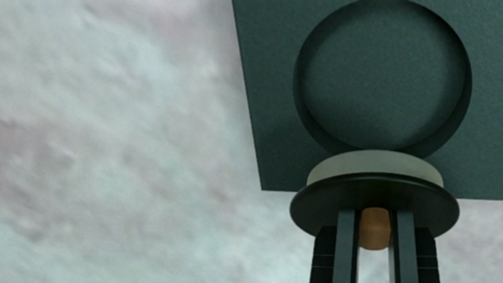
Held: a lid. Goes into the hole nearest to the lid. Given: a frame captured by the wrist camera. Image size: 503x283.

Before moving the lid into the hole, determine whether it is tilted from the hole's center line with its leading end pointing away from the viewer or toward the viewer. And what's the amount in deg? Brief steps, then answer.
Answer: If it were straight, the lid would be seen about 38° from end-on
It's seen about 62° from end-on
Its back end leans 62 - 38 = 24° away from the viewer, so its leading end points toward the viewer
So: toward, 24°
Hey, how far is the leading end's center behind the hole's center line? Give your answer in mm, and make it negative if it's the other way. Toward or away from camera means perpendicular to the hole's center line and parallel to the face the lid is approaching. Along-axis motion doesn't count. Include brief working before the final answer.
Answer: Leading end at (375, 185), hole at (382, 95)
Gap along the axis ≈ 13.2 mm
Pushed straight in, it lands at (374, 165)
Its miss has a component of 69.0 px away from the viewer
Scale that way ≈ 2.42 px/mm
Offset = 69.0 / 2.42 = 28.5 mm
So: 28.5
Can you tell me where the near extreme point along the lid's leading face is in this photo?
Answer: (371, 148)
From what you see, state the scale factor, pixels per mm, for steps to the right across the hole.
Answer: 2.9
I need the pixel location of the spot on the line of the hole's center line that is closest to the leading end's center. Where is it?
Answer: (383, 114)
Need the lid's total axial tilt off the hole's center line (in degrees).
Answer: 24°
